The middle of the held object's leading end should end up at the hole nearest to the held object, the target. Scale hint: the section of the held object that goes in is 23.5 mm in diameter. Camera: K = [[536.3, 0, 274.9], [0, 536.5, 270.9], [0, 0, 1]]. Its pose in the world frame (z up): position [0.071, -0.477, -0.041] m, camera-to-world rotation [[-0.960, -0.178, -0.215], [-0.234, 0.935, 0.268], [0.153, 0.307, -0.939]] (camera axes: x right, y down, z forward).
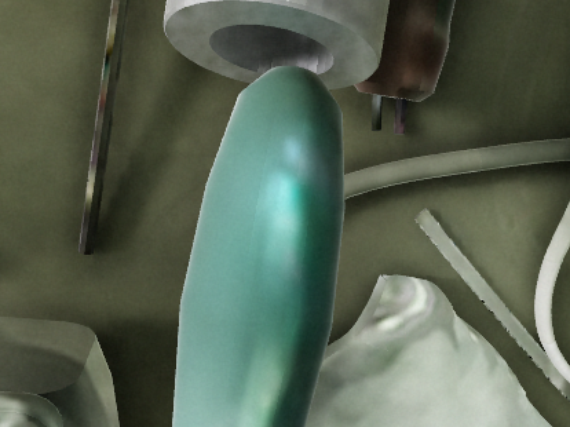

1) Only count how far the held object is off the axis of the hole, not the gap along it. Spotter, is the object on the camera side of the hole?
No
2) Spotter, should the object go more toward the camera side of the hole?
Yes
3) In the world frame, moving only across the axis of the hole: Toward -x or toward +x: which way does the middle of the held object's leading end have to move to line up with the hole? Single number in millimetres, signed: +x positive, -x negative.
6.8
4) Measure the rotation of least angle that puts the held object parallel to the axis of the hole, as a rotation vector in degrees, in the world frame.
[-10, -1, 3]
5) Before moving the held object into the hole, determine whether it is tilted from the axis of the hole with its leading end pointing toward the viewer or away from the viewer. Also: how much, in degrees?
10 deg away
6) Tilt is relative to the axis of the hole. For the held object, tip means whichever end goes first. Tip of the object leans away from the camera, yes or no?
Yes
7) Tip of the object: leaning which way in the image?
Right
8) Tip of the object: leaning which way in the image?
Right
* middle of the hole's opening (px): (271, 53)
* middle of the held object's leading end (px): (297, 76)
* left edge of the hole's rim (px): (208, 43)
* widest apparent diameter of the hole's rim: 126 px
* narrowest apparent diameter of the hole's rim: 48 px
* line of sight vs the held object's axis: 61 deg
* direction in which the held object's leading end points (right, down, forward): [0.18, -0.97, 0.16]
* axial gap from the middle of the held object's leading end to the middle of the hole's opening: 1.4 mm
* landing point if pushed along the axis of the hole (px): (298, 69)
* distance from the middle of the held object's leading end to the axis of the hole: 8.3 mm
